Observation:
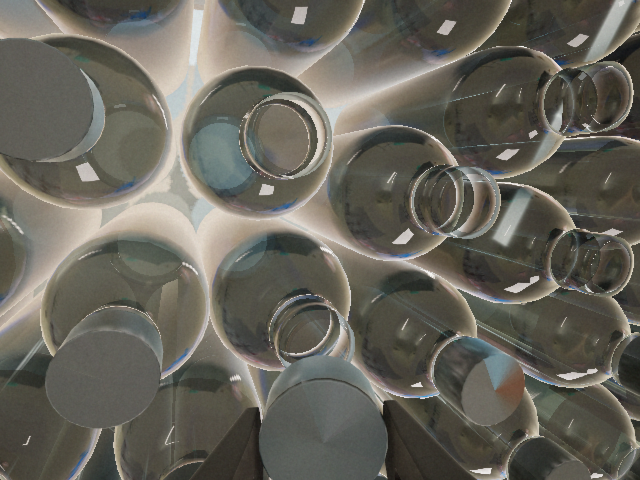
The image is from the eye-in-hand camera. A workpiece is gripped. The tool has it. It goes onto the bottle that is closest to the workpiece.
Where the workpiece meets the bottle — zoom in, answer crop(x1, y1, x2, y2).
crop(140, 230, 390, 480)
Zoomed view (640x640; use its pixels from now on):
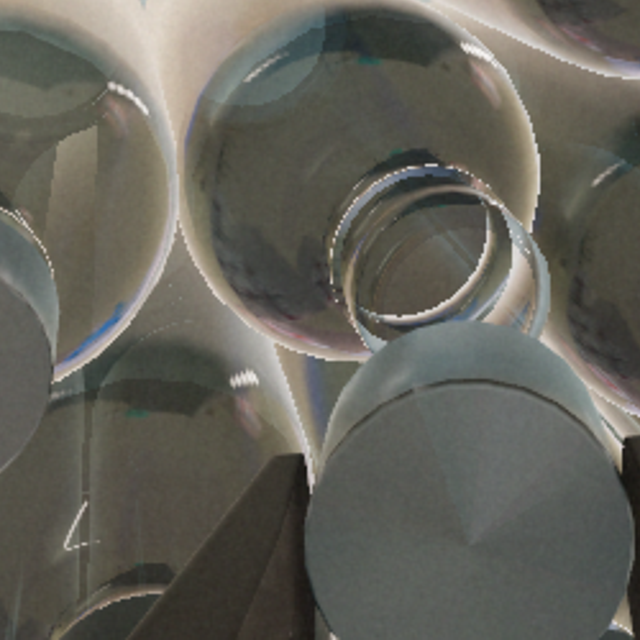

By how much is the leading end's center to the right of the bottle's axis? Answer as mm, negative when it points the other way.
-9

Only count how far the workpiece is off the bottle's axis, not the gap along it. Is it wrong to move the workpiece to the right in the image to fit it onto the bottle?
No

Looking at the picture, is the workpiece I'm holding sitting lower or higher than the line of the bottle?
lower

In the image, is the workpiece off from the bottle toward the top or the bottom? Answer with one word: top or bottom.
bottom

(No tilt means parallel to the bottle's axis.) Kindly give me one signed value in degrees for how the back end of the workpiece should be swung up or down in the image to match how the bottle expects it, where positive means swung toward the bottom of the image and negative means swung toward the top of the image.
+7°

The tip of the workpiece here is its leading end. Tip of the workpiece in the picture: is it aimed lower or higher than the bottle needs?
lower

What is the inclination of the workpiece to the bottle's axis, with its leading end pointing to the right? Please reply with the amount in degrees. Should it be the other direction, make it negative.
16

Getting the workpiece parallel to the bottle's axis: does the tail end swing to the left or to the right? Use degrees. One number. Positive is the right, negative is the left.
16

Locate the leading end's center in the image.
(465, 460)

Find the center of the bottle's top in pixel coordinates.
(460, 305)

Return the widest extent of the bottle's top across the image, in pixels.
199 px

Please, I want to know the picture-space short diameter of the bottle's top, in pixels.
175 px

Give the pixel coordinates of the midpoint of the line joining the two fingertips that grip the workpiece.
(467, 498)

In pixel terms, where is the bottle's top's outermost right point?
(553, 293)

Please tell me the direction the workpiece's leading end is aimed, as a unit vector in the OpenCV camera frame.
[-0.02, -0.04, 1.00]

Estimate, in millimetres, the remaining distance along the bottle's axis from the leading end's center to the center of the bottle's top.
29 mm

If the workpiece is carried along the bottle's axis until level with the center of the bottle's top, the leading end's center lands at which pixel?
(393, 338)

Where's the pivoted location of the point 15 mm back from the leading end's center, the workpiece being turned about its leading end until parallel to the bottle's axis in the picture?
(517, 549)
